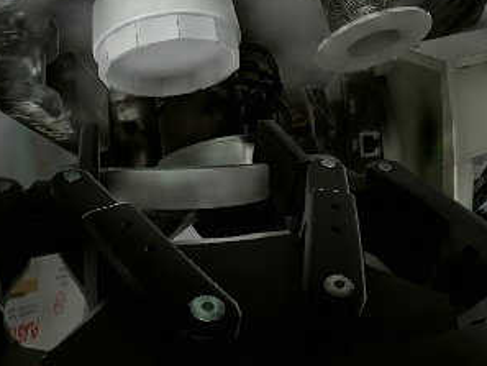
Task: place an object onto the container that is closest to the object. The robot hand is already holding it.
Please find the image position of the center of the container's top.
x=171, y=72

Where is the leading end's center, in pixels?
x=181, y=167

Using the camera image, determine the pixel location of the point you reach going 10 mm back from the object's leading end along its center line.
x=182, y=193

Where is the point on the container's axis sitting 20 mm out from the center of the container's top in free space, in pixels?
x=177, y=119

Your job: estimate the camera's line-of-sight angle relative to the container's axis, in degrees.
67

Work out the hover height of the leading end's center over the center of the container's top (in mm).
38.6

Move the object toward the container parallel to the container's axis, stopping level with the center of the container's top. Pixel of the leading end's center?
x=170, y=71

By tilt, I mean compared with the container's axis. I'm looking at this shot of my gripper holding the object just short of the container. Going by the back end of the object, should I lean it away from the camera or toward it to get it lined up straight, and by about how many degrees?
Toward the camera, 12°

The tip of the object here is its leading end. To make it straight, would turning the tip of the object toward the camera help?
No

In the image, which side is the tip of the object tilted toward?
Right

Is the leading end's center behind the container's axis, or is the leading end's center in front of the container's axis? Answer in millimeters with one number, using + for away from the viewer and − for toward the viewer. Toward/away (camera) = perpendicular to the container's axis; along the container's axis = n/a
-0.4
